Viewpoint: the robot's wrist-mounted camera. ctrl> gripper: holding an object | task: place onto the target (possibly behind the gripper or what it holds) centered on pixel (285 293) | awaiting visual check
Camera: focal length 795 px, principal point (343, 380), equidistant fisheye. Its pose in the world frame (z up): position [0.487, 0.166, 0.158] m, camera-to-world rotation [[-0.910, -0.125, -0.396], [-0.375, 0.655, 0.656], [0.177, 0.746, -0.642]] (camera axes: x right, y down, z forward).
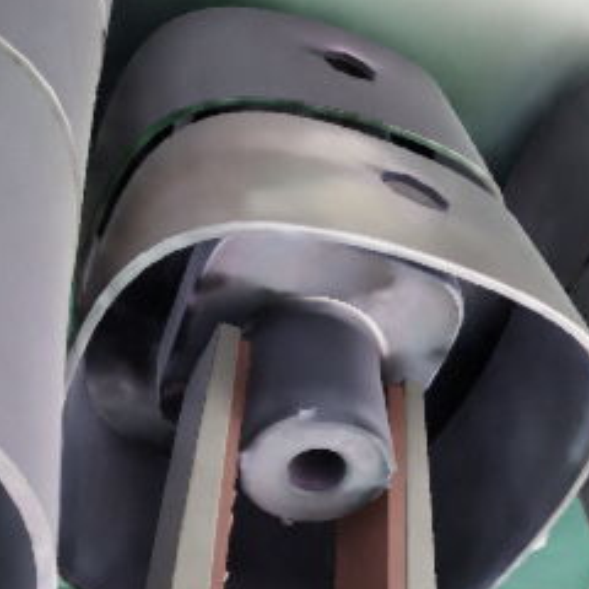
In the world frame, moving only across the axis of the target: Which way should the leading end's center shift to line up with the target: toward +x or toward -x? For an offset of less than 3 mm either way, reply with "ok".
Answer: ok

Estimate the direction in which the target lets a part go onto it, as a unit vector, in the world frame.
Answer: [0.00, 0.00, -1.00]

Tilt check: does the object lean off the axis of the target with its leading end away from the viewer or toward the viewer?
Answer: Away

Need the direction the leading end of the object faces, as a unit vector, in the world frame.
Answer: [-0.13, 0.16, -0.98]
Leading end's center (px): (299, 331)
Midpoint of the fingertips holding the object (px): (301, 388)
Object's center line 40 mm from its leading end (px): (318, 481)
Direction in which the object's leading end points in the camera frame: [-0.11, -0.61, 0.78]
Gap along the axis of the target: 10 mm
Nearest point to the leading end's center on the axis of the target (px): (292, 329)
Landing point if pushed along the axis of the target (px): (291, 295)
